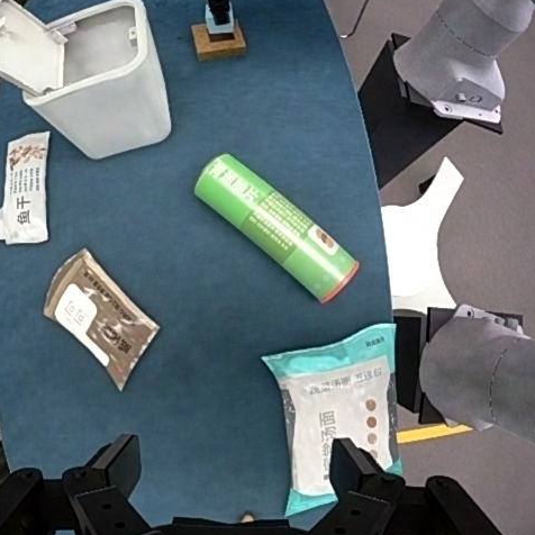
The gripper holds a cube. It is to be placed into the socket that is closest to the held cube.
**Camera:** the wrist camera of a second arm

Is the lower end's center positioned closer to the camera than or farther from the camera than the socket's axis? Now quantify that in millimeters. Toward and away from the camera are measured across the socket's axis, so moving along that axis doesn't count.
Hard to tell from this view: somewhere between 4 mm closer and 8 mm farther. A closer look or another angle would help.
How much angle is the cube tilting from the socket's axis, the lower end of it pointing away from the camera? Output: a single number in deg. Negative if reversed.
0.6
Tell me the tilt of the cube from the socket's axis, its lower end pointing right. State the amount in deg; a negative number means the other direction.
4.8
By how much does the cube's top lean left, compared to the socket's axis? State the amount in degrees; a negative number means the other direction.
4.8
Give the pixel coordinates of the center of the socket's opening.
[220, 33]
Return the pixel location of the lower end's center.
[221, 26]
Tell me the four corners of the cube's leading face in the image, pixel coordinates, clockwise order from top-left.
[209, 20], [233, 18], [233, 32], [209, 34]
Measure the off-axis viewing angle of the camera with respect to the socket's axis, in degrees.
47.2°
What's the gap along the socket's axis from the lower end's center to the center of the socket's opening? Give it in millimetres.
Hard to tell from this far: about 0 to 60 mm. A closer look would help.
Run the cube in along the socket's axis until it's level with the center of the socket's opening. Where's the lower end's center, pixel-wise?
[221, 34]
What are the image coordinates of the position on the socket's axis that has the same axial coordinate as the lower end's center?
[220, 25]
